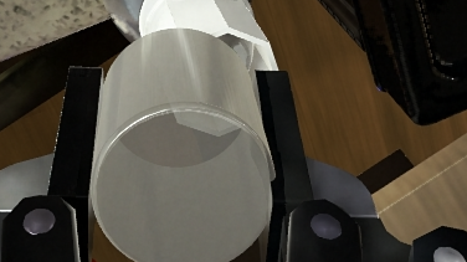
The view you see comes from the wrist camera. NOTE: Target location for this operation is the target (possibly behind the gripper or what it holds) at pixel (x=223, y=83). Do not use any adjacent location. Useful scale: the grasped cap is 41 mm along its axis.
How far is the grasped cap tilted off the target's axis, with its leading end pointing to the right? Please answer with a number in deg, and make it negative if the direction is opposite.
+5

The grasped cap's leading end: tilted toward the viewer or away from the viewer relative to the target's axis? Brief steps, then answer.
Leading end at [178, 100]
30 mm back along its center line: [181, 163]
If it were straight, that would be at [203, 180]
The difference has a component of 22.8 px toward the viewer
At about 4.24 px/mm, that's 22.8 / 4.24 = 5.4 mm
Its rear end leans asin(5.4 / 30) = 10° that way, so its leading end points away from the viewer
Answer: Away

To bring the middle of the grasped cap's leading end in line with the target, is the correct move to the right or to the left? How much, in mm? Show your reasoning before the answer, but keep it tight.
Leading end at [178, 100], target at [223, 83]
Gap along the axis ≈ 5.4 mm
Pushed straight on, it lands at [174, 89]
Its miss has a component of 47.8 px to the left
Scale that way ≈ 4.1 px/mm
Offset = 47.8 / 4.1 = 11.7 mm
Answer: Right, 11.7 mm

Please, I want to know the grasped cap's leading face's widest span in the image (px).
152 px

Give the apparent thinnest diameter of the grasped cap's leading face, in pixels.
142 px

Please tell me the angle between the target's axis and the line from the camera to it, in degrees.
33°

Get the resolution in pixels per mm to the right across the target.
4.1

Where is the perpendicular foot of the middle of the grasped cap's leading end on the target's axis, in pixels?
[228, 95]
